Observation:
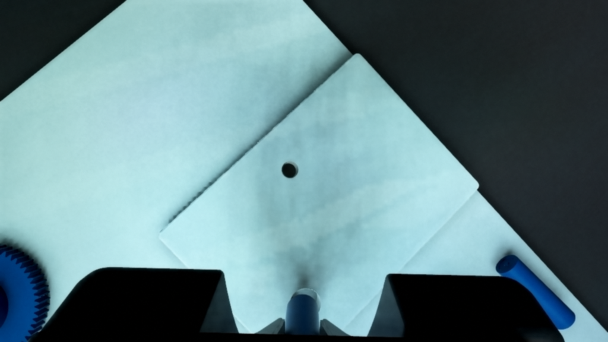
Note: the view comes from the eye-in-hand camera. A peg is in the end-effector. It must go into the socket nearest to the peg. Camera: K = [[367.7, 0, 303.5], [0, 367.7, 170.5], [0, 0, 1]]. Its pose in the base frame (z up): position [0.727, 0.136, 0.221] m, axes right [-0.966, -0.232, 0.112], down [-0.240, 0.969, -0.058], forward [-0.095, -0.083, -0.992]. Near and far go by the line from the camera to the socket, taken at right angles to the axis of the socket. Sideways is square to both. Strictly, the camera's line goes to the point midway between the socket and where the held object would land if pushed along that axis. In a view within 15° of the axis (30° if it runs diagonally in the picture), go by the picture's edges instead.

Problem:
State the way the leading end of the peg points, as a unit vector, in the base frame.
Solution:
[-0.09, -0.12, -0.99]
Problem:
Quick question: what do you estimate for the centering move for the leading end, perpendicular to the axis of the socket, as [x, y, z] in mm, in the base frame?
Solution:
[-2.9, 0.1, 0.0]
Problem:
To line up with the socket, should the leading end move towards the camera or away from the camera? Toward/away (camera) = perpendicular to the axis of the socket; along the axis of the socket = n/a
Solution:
away
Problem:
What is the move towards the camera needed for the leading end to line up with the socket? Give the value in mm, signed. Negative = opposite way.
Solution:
-1.7
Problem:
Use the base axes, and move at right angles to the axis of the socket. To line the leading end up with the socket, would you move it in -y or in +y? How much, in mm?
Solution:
0.1 mm +y
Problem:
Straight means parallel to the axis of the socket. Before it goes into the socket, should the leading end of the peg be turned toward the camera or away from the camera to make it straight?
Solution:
away
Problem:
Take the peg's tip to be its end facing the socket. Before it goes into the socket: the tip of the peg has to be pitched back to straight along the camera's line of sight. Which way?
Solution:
Away from the lens
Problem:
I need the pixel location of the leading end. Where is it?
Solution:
[302, 309]
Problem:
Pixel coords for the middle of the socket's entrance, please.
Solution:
[305, 304]
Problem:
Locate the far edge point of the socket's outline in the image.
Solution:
[310, 319]
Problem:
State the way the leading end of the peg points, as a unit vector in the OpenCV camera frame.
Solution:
[0.00, -0.04, 1.00]
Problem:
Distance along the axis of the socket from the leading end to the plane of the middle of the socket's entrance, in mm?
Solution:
11.1 mm
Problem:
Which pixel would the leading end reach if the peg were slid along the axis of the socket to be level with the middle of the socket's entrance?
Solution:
[300, 302]
